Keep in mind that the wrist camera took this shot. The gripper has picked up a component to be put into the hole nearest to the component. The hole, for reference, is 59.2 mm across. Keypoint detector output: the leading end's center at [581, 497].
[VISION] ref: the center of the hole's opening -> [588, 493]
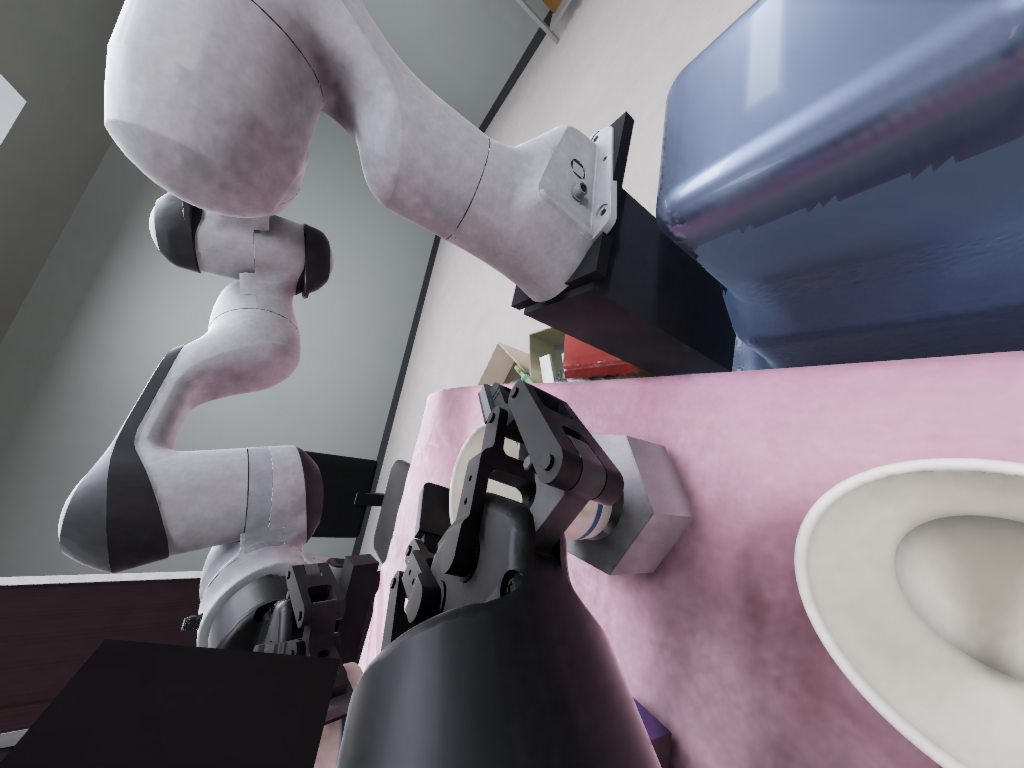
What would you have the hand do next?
Swing the component's tail end 4° away from the camera, pivoting on its leading end. Shift the component 3.4 mm up in the image and 0.7 mm toward the camera. Then slide it straight in.
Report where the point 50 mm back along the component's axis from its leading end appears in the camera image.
[527, 490]
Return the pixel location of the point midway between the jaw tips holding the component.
[465, 442]
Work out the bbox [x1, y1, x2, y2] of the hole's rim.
[560, 451, 623, 539]
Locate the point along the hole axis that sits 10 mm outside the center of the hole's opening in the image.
[578, 492]
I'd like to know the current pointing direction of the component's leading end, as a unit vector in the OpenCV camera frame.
[0.78, 0.29, 0.56]
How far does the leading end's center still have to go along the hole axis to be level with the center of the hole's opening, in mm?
6.7 mm
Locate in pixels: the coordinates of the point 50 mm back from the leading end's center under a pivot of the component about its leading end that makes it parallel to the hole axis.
[523, 491]
